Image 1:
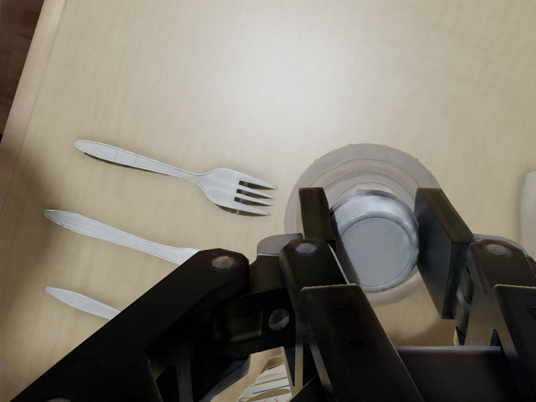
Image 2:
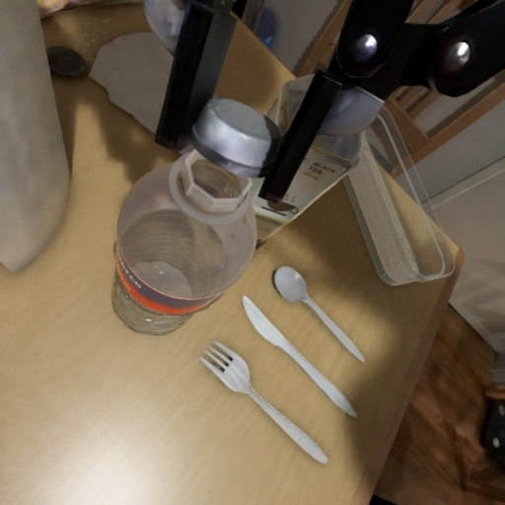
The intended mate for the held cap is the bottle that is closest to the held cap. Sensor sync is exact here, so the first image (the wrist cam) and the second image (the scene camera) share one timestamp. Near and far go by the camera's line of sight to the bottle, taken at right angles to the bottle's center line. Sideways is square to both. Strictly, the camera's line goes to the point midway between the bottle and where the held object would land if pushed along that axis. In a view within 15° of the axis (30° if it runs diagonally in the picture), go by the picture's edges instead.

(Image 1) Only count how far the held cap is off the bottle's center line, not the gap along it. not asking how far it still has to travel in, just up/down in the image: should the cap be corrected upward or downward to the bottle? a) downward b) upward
b
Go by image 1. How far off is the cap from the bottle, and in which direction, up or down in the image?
4.6 mm down
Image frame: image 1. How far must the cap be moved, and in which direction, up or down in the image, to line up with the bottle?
4.6 mm up
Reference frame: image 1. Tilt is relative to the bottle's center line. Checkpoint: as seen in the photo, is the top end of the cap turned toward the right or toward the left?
right
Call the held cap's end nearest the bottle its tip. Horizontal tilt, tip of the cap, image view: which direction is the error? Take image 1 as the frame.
Left
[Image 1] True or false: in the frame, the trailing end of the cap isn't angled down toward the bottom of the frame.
False
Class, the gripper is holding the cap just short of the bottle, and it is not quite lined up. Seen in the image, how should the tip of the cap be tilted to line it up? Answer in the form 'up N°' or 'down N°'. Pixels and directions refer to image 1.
down 22°
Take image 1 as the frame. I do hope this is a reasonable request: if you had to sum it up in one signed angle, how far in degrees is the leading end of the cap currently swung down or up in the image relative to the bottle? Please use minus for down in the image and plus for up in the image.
+22°
